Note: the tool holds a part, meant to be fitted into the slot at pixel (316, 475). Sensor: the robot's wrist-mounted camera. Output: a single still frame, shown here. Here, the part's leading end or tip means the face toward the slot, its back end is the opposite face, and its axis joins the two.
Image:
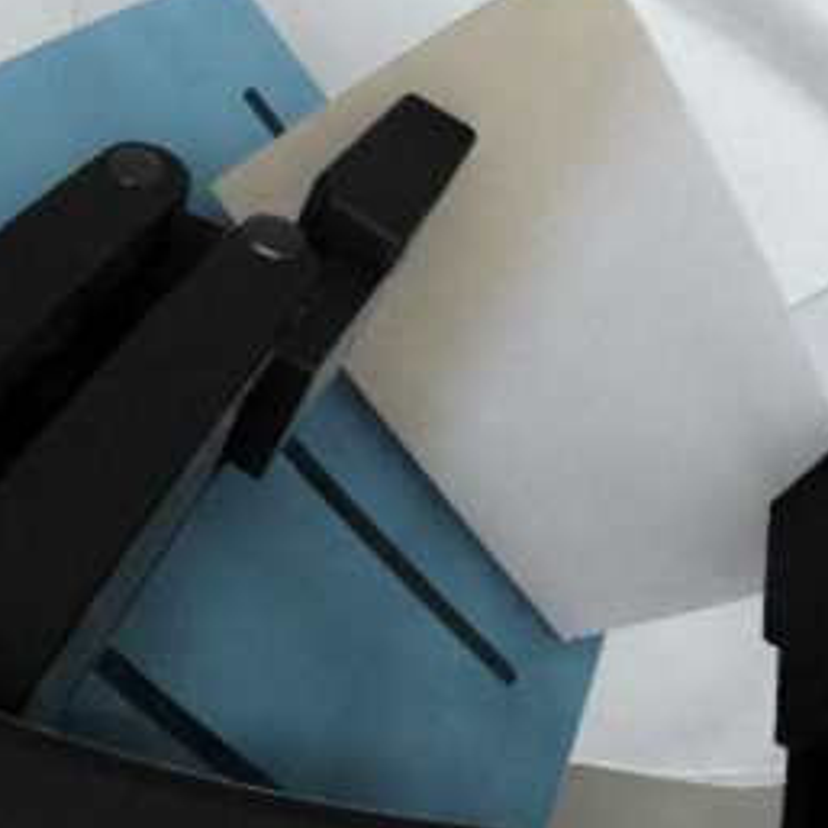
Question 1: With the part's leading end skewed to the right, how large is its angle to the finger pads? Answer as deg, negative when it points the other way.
-28
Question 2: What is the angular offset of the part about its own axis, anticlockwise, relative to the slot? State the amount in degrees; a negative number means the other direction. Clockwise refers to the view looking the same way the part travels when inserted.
1
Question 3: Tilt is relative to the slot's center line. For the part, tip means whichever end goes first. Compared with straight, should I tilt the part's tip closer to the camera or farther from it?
Farther from the camera.
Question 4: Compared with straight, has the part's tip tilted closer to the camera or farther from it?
Closer to the camera.
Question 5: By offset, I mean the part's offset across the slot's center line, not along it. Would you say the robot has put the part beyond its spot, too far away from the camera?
Yes
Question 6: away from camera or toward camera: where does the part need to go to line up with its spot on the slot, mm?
toward camera, 12 mm
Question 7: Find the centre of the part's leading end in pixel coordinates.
(409, 449)
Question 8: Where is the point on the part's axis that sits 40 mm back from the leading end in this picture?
(740, 326)
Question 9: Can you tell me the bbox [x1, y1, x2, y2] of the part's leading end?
[209, 186, 563, 640]
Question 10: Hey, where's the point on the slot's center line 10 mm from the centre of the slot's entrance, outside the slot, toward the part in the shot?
(379, 453)
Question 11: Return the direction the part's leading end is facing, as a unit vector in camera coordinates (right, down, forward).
[-0.82, 0.36, 0.46]
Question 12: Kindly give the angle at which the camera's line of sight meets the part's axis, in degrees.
55°
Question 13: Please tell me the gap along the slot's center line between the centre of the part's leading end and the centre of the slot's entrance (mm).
3 mm
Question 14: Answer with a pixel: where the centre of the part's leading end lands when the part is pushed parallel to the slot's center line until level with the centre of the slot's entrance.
(389, 456)
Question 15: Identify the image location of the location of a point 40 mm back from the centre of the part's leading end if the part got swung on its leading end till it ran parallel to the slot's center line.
(729, 329)
